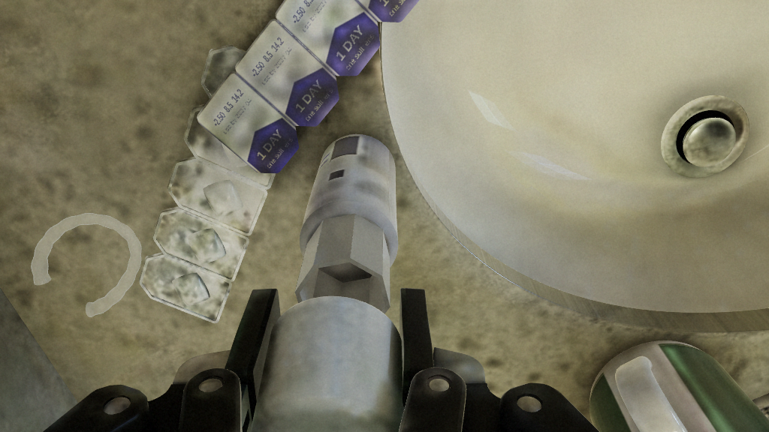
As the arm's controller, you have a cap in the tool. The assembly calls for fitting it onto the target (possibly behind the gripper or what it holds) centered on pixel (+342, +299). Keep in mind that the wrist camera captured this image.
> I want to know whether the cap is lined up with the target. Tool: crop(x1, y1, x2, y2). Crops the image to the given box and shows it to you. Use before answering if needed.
crop(180, 112, 500, 432)
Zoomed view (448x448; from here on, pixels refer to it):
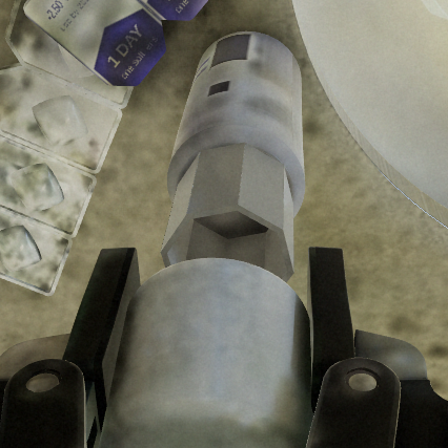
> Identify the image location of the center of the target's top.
[227, 262]
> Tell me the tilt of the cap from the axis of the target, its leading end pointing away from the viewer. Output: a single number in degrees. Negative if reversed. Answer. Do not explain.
-5
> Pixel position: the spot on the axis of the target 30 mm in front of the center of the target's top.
[216, 347]
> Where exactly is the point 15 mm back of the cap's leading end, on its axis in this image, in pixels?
[212, 381]
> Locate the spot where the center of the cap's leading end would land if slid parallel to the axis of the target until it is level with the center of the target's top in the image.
[228, 246]
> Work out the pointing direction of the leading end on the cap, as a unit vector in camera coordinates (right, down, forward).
[0.01, -0.50, 0.87]
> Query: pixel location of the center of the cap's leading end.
[219, 324]
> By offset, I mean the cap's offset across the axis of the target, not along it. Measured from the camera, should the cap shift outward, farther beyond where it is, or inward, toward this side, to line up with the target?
Outward
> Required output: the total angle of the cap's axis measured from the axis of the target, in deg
5
